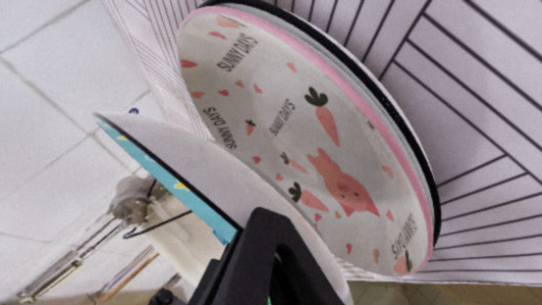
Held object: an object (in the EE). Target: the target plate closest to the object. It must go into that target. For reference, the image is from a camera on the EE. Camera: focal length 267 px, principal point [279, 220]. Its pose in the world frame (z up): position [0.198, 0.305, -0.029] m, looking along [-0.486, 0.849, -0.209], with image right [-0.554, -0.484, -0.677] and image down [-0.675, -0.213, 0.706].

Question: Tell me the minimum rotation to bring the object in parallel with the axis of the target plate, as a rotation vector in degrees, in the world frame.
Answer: [-2, 3, 0]

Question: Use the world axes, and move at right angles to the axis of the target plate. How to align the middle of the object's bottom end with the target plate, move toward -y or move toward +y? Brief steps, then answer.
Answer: Move to the right ≈ -1.1 mm, along [-0.91, -0.41, 0.00]
Move further from the camera ≈ -8.9 mm, along [-0.41, 0.91, 0.00]
y: -1.1 × -0.41 + -8.9 × 0.91 = -7.6 mm
Answer: -y

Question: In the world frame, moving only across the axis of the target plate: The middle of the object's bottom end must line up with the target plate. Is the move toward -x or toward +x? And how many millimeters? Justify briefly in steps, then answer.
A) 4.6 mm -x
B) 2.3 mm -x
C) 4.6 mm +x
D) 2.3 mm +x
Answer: Move to the right ≈ -1.1 mm, along [-0.91, -0.41, 0.00]
Move further from the camera ≈ -8.9 mm, along [-0.41, 0.91, 0.00]
x: -1.1 × -0.91 + -8.9 × -0.41 = 4.6 mm
Answer: C

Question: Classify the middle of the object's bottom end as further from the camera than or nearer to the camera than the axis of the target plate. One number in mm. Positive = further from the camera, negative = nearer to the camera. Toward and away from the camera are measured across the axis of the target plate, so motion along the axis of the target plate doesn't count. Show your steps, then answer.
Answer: Leading end at [260, 202], target plate at [285, 175]
Gap along the axis ≈ 24.1 mm
Pushed straight in, it lands at [283, 179]
Its miss has a component of 4.3 px further from the camera
Scale that way ≈ 0.48 px/mm
Offset = 4.3 / 0.48 = 9.0 mm
Answer: 9.0

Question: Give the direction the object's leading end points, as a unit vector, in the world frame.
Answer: [0.05, 0.03, -1.00]

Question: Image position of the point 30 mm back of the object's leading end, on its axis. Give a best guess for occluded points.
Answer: [231, 235]

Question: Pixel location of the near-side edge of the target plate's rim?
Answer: [355, 104]

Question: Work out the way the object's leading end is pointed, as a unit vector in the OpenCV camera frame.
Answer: [0.63, -0.75, 0.21]
